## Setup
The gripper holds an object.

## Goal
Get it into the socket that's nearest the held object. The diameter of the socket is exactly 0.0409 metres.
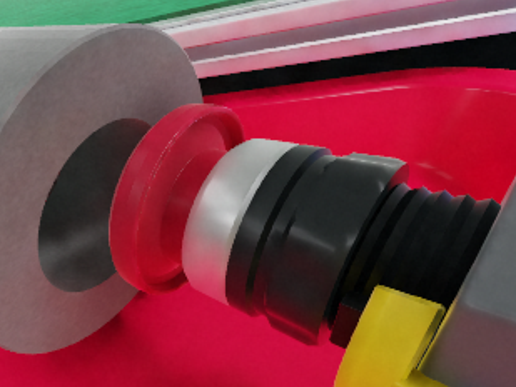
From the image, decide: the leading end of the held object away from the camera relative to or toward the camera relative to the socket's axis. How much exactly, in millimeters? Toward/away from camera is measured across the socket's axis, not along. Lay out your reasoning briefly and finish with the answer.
Leading end at (158, 195), socket at (108, 211)
Gap along the axis ≈ 6.4 mm
Pushed straight in, it lands at (132, 186)
Its miss has a component of 11.6 px away from the camera
Scale that way ≈ 2.43 px/mm
Offset = 11.6 / 2.43 = 4.8 mm
So: 4.8 mm away

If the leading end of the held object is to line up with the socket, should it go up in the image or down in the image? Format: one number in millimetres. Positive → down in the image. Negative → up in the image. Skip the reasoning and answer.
7.2

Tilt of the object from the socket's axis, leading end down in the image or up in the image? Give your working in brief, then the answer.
Leading end at (158, 195)
30 mm back along its center line: (344, 253)
If it were straight, that would be at (340, 263)
The difference has a component of 10.6 px up in the image
At about 6.88 px/mm, that's 10.6 / 6.88 = 1.5 mm
Its rear end leans asin(1.5 / 30) = 3° that way, so its leading end points down in the image
So: down

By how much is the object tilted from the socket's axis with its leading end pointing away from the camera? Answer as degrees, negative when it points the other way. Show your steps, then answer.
If it were straight, the object would be seen about 63° from end-on
It's seen about 62° from end-on
Its rear end leans 63 - 62 = 1° toward the camera, so its leading end points away from the camera
So: 1
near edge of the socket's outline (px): (49, 190)
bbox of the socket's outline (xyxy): [37, 118, 165, 292]
